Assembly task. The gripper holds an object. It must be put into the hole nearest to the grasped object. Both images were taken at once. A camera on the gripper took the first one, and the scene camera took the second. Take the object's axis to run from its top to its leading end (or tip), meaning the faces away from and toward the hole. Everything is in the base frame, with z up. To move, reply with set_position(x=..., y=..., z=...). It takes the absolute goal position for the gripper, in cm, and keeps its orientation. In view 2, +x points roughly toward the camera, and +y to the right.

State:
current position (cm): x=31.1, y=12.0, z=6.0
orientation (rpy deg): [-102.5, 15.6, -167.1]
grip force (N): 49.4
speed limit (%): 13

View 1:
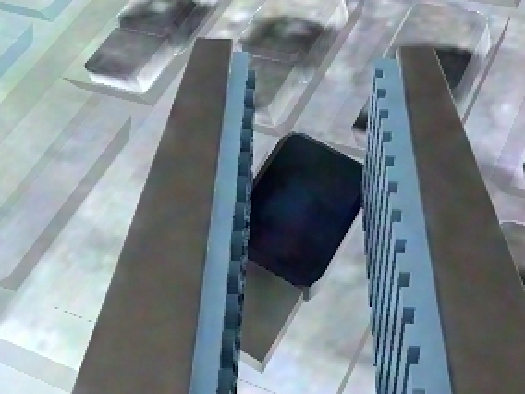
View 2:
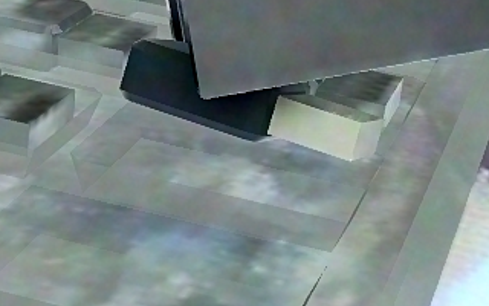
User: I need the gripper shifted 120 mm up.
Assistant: set_position(x=31.1, y=12.0, z=18.0)
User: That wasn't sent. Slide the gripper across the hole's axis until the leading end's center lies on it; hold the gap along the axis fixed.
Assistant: set_position(x=30.7, y=11.9, z=6.0)
